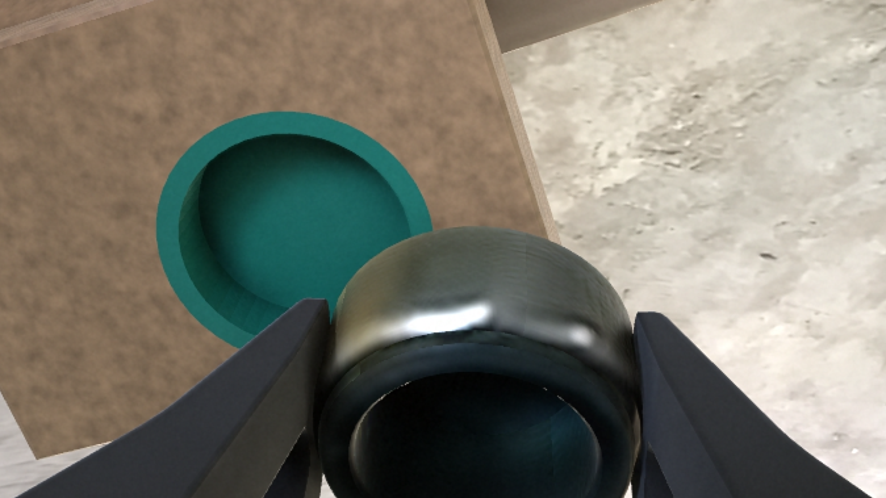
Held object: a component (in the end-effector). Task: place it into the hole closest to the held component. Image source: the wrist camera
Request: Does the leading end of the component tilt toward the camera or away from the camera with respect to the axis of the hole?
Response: toward

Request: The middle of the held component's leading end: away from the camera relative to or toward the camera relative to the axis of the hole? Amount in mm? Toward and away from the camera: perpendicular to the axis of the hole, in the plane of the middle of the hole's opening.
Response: toward, 15.2 mm

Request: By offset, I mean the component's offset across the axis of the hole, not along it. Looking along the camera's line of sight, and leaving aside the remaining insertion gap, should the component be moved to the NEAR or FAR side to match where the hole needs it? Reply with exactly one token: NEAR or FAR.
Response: FAR

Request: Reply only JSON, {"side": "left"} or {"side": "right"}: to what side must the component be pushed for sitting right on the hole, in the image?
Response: {"side": "left"}

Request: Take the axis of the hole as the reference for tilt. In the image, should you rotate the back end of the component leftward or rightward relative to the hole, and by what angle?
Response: Leftward, 3°

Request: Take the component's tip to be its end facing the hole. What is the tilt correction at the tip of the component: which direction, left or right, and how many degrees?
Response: Right, 3°

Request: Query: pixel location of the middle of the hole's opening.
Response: x=294, y=243

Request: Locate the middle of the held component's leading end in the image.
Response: x=481, y=342

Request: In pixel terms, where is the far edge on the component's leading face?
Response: x=444, y=443

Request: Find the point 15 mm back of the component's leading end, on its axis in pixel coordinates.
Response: x=475, y=443

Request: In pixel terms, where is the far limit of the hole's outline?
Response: x=271, y=341

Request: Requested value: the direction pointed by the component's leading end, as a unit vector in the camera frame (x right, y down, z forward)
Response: [0.06, -0.49, 0.87]

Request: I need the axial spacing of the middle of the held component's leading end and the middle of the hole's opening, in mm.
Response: 38.6 mm

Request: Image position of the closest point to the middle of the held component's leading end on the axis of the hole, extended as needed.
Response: x=228, y=389

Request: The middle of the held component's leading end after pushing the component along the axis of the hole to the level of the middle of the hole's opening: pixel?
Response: x=489, y=203

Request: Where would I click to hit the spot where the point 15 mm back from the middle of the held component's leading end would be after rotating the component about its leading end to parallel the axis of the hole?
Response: x=476, y=422
